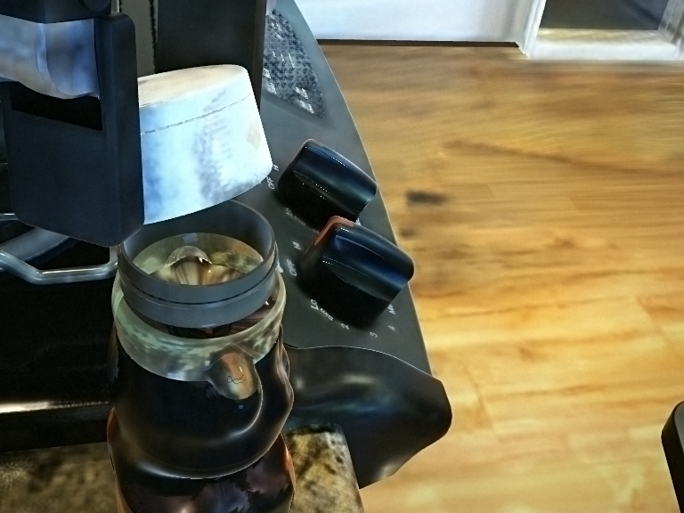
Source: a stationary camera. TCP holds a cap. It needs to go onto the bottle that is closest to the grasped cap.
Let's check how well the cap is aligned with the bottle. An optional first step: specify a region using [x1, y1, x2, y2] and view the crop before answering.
[0, 20, 380, 400]
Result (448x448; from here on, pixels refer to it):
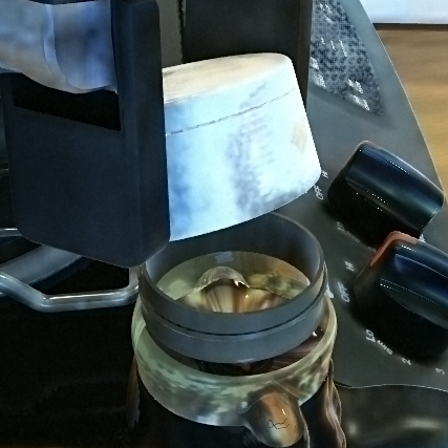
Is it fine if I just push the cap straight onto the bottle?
Not yet. Tilt the cap's upper end 13° to the right and 19° toward the viewer, pivoting on its bottom. Shift the cap 5.9 mm to the right and 9.6 mm away from the viewer. Then push it straight on.
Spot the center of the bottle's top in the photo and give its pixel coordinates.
(234, 256)
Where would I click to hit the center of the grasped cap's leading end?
(197, 199)
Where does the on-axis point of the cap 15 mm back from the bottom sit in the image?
(171, 108)
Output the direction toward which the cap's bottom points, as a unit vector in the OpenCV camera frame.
[0.19, 0.91, 0.37]
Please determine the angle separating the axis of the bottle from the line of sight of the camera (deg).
53°
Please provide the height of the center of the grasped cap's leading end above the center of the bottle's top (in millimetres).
19.2 mm
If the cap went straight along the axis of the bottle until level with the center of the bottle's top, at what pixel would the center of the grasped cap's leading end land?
(201, 290)
